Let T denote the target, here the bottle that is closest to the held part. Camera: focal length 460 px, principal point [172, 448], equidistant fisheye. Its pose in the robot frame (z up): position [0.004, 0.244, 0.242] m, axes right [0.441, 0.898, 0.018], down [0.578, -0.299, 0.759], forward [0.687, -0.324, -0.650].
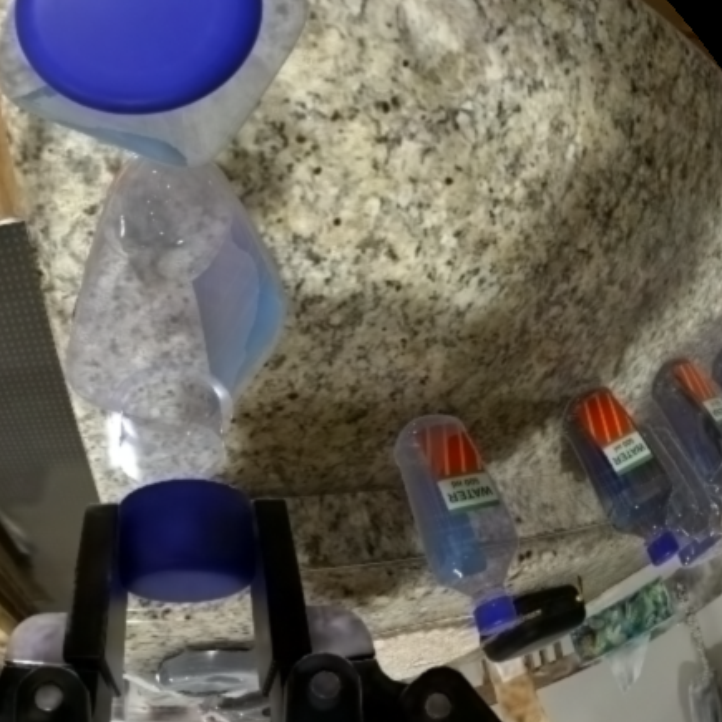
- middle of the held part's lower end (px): [185, 511]
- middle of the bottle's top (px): [172, 456]
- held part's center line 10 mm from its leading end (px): [186, 552]
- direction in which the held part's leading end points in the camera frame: [-0.01, -0.83, 0.56]
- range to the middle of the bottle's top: 10.9 cm
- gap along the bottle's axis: 13 mm
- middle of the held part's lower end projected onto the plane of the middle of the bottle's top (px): [183, 467]
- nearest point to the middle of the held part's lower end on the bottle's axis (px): [173, 501]
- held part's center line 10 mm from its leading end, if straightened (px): [186, 550]
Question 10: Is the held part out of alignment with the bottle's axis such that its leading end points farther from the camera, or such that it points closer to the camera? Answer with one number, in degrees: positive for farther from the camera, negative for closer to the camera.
-7
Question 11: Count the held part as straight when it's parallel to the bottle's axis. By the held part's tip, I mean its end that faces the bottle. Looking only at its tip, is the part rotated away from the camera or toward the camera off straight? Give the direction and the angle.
Toward the camera, 7°
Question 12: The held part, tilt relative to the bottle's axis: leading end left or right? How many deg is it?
1° right
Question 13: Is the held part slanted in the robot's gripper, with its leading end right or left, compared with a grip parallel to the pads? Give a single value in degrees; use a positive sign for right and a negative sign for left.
0
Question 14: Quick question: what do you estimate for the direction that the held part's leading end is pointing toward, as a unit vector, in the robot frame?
[-0.10, 0.06, -0.99]
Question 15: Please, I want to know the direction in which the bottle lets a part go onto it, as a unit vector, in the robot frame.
[0.00, 0.00, -1.00]
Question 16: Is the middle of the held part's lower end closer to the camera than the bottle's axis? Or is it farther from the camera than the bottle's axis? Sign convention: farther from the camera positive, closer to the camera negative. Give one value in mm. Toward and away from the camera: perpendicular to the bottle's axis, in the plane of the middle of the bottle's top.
4
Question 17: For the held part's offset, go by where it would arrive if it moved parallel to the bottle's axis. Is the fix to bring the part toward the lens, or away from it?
Toward the lens, 4 mm.
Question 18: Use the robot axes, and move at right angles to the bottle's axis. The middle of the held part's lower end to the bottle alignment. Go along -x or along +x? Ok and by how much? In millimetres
5 mm -x
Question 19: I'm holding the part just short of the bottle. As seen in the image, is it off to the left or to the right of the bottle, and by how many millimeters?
To the right, 3 mm
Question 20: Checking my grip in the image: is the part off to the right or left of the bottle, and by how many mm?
Right, 3 mm
